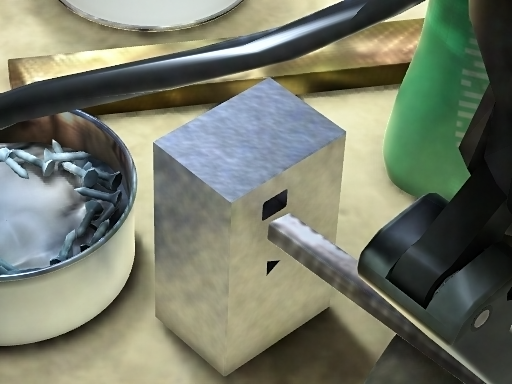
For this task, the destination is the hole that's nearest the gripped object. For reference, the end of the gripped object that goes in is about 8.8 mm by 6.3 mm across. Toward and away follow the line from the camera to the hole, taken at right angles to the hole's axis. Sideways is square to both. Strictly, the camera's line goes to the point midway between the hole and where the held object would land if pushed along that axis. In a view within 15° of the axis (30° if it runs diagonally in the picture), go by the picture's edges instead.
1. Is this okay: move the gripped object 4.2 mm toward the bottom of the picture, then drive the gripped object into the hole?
No. That move goes the wrong way. Swing the gripped object's back end 3° to the far side, pivoting on its leading end. Roll it 7° counterclockwise, as seen from its back end. Move the gripped object 4.2 mm toward the top of the picture. Then push it straight in.
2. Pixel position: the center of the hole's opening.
[274, 204]
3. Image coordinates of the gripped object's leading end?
[277, 225]
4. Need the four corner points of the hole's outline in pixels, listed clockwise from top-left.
[262, 203], [287, 188], [286, 206], [261, 221]
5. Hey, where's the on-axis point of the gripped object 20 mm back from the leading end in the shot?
[326, 260]
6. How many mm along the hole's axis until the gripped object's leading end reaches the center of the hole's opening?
5.2 mm
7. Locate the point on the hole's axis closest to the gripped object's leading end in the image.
[287, 214]
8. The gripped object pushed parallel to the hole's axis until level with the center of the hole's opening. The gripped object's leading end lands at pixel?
[265, 215]
